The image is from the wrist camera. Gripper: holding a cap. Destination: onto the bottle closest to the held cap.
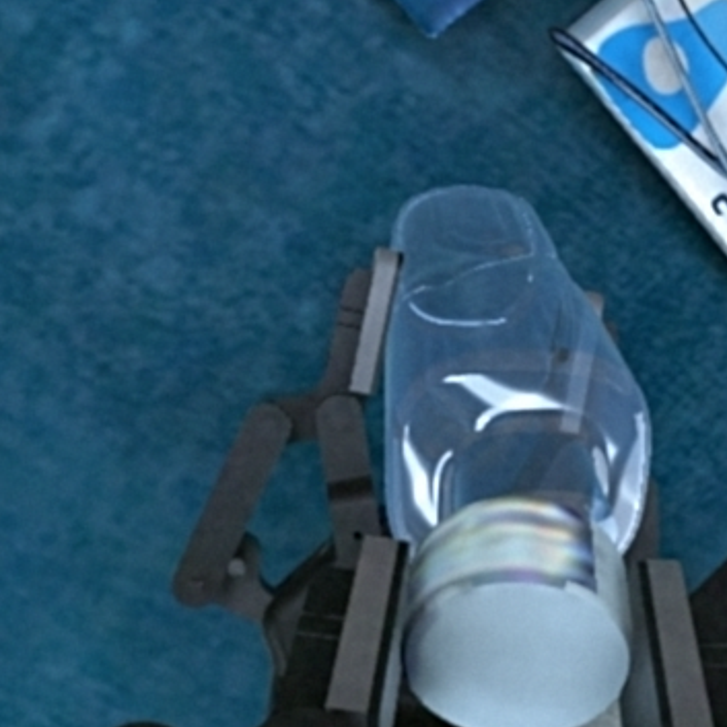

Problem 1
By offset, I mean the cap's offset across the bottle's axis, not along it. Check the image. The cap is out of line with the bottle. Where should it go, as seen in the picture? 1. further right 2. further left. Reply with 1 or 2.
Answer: 1

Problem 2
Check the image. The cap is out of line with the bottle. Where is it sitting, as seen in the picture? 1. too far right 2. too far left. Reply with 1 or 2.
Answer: 2

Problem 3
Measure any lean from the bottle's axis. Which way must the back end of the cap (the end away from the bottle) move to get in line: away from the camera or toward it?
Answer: Toward it

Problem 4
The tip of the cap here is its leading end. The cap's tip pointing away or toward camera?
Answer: toward

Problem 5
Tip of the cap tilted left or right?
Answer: Right

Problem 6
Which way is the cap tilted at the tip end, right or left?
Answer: Right

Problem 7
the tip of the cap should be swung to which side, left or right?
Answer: left
